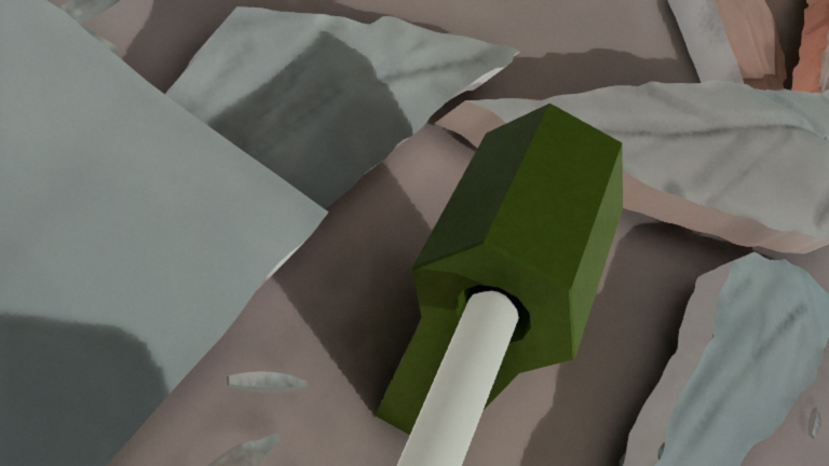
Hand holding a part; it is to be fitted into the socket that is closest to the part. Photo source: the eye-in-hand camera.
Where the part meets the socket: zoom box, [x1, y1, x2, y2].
[350, 136, 680, 466]
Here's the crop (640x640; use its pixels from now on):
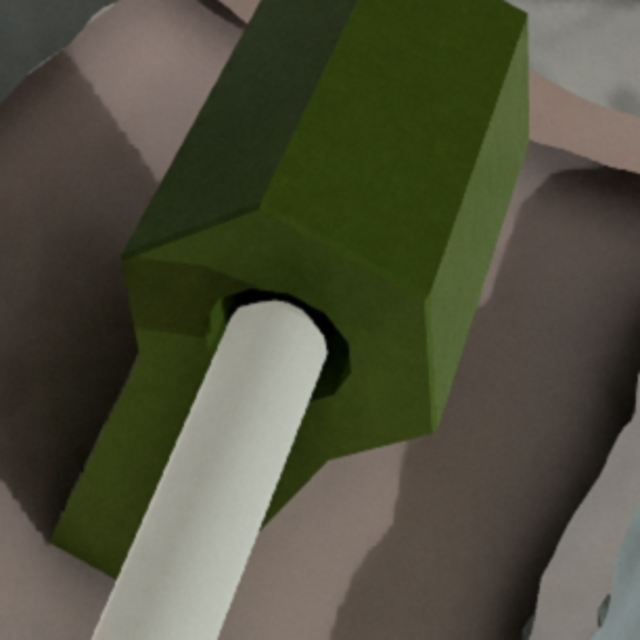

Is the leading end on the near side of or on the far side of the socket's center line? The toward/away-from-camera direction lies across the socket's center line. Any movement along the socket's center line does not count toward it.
Near side
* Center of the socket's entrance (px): (276, 347)
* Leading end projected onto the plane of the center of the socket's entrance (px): (287, 313)
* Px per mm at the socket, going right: 14.4
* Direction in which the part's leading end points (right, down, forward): [0.37, -0.72, 0.59]
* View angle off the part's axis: 56°
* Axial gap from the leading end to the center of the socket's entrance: 0.6 mm
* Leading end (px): (285, 319)

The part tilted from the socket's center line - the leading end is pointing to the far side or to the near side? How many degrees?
Near side, 9°

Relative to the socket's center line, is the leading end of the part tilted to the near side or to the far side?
Near side
